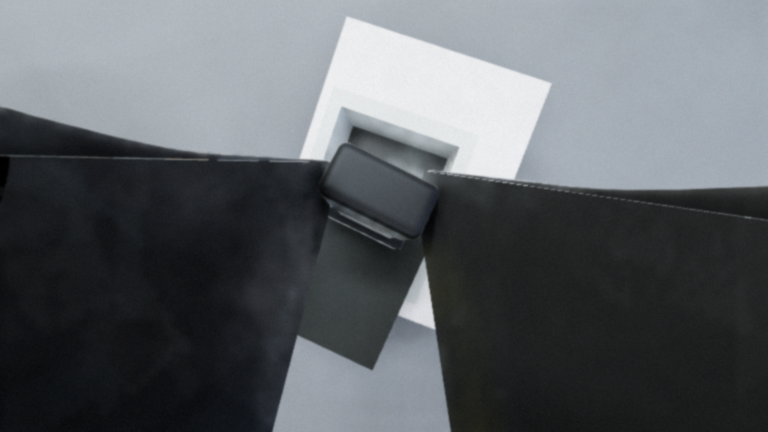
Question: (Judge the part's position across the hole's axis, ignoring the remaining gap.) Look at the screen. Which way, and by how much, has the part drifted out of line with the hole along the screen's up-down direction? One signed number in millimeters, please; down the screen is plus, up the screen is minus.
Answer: +29.5 mm
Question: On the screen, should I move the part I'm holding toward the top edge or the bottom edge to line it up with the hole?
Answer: top
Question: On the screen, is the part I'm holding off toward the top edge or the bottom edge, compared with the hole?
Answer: bottom
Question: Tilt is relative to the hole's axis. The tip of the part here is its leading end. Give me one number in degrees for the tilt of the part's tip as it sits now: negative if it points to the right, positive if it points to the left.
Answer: +9°
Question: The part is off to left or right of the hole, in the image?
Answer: Left
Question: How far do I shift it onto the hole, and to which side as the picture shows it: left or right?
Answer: 10.7 mm to the right
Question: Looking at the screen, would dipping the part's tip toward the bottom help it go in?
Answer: No
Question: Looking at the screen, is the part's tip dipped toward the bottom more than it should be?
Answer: Yes
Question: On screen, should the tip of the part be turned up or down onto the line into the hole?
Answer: up
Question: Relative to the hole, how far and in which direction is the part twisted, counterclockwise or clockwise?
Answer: It's twisted 6° clockwise.
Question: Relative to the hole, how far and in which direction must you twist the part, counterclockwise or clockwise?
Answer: Twist it 6° counterclockwise.
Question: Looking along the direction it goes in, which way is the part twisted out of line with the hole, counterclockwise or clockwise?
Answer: It's twisted 6° clockwise out of line.
